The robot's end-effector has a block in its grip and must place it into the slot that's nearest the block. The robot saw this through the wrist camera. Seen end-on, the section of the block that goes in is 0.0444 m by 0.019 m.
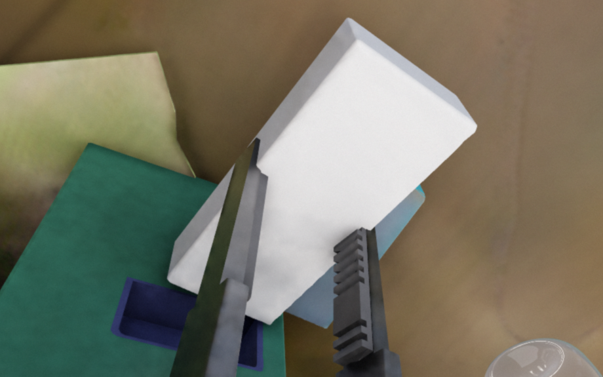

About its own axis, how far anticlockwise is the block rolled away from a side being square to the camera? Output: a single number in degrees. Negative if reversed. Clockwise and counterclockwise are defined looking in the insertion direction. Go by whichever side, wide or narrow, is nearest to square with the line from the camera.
27
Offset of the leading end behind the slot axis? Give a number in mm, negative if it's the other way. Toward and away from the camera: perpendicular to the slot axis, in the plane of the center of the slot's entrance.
16.8
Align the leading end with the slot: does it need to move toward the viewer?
Yes
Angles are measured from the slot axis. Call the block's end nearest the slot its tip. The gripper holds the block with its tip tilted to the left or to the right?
The tip is tilted to the left.
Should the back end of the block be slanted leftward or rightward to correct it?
It should be slanted leftward.
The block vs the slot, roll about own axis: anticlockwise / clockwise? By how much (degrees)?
1° anticlockwise
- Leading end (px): (221, 285)
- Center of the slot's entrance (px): (193, 323)
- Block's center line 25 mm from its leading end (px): (257, 245)
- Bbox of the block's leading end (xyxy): [164, 245, 269, 326]
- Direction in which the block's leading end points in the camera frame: [-0.58, 0.68, 0.44]
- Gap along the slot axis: 5.7 mm
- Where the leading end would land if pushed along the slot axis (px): (215, 295)
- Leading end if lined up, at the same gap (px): (199, 313)
